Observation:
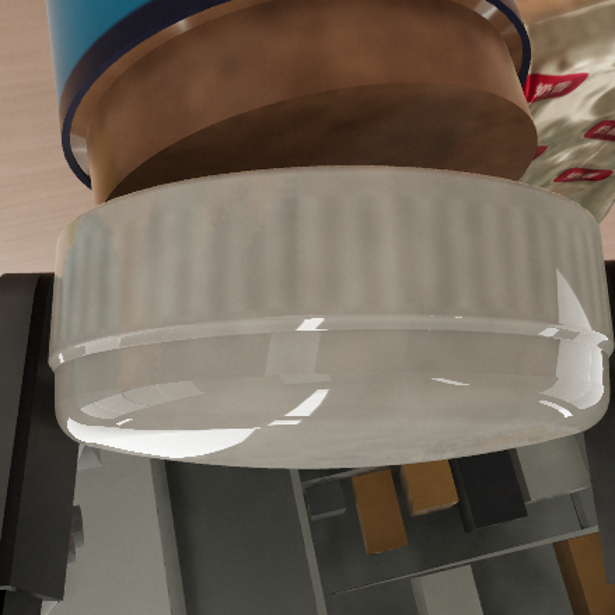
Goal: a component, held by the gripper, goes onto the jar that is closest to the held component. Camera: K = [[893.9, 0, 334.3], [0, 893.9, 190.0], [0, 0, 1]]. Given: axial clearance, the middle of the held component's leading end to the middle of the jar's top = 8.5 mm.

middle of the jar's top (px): (322, 203)
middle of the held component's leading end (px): (329, 252)
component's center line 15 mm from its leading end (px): (332, 365)
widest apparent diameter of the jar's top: 452 px
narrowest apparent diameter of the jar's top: 178 px
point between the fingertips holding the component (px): (329, 286)
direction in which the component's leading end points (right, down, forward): [-0.03, -0.95, 0.31]
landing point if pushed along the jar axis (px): (316, 196)
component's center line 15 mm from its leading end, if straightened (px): (355, 361)

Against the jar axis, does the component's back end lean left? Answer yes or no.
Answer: yes

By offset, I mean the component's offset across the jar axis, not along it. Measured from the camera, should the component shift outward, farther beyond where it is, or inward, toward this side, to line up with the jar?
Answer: Outward

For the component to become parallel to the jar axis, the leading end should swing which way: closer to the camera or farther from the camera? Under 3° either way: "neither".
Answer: farther

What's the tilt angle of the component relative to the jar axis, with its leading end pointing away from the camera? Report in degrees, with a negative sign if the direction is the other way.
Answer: -5
